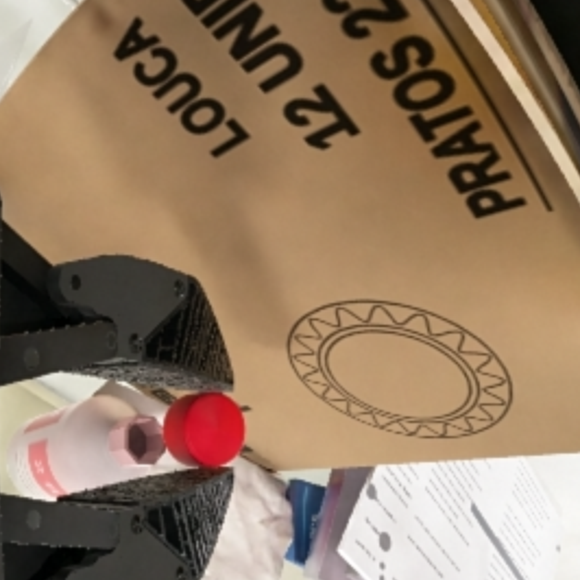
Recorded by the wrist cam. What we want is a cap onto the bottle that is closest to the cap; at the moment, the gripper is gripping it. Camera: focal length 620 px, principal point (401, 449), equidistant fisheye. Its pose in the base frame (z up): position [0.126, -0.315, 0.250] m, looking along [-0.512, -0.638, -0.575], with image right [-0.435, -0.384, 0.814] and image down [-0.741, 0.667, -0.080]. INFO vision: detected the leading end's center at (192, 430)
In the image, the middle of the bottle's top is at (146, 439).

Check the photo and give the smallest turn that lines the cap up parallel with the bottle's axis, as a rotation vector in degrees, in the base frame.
[7, 0, 0]
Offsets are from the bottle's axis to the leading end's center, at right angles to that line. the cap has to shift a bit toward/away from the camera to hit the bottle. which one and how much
toward, 2 mm
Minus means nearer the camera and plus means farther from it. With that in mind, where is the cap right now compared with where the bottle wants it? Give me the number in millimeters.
+2 mm
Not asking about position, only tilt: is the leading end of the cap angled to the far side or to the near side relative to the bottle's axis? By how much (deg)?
far side, 6 deg
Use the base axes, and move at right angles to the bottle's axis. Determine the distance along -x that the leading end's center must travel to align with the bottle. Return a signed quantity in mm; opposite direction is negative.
-1
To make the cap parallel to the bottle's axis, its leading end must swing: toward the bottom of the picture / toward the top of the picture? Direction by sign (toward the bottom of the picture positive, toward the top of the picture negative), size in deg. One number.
4
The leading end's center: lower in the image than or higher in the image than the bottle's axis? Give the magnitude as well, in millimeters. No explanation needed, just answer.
0 mm
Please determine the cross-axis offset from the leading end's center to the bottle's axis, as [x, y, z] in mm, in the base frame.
[1.2, 2.2, 0.0]
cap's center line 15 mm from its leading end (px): (216, 429)
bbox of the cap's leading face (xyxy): [160, 394, 222, 467]
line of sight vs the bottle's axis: 32 deg
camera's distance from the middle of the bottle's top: 22.7 cm
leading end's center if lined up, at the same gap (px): (186, 432)
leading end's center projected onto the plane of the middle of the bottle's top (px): (151, 438)
